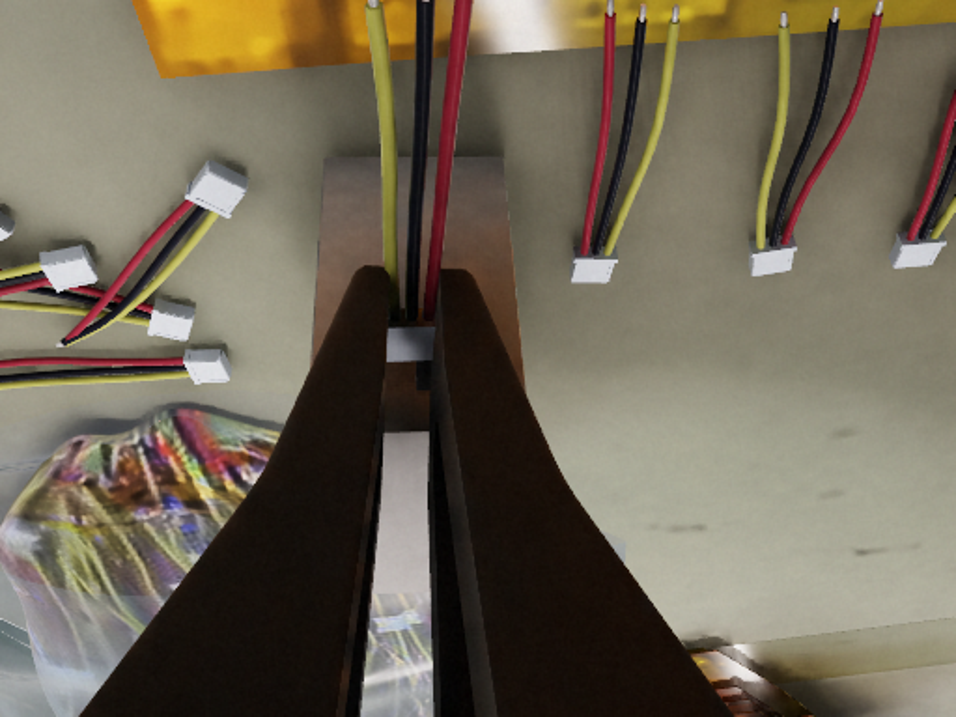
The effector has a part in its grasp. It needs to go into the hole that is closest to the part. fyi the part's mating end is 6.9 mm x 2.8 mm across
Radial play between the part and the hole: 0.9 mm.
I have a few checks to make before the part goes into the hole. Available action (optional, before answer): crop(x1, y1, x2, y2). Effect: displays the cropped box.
crop(180, 90, 530, 440)
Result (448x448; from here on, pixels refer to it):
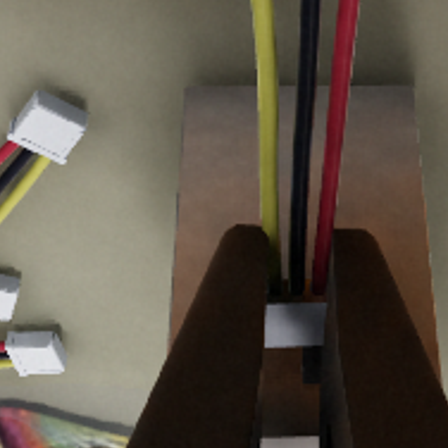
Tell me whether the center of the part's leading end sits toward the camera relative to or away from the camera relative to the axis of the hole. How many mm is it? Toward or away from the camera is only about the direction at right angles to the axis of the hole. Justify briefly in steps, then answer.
Leading end at (293, 336), hole at (348, 362)
Gap along the axis ≈ 5.9 mm
Pushed straight in, it lands at (294, 375)
Its miss has a component of 12.1 px toward the camera
Scale that way ≈ 8.91 px/mm
Offset = 12.1 / 8.91 = 1.4 mm
Answer: 1.4 mm toward
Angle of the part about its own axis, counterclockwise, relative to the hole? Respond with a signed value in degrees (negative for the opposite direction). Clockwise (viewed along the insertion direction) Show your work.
Across its leading end, its midline runs from (257, 337) to (328, 335)
Matched to the hole, that would run from (257, 335) to (328, 337)
So it's rolled about 4° counterclockwise
Answer: 4
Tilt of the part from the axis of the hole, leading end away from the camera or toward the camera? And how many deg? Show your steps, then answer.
If it were straight, the part would be seen about 37° from end-on
It's seen about 37° from end-on
Its rear end leans 37 - 37 = 0°
Answer: 0°
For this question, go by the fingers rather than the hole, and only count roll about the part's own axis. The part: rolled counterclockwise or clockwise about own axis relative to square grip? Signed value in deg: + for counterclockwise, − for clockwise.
5
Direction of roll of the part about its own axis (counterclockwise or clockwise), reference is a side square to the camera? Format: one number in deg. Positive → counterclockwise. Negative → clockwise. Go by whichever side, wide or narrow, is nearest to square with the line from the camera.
8
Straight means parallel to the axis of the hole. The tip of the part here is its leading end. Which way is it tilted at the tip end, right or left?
left
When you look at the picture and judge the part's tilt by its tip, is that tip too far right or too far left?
The tip is too far left.
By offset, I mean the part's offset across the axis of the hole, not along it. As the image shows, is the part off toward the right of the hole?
No
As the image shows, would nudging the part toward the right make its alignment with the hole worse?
No
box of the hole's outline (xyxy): [301, 341, 397, 384]
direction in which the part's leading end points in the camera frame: [-0.10, 0.60, 0.80]
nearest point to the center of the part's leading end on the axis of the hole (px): (349, 324)
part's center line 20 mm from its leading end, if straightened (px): (287, 175)
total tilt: 4°
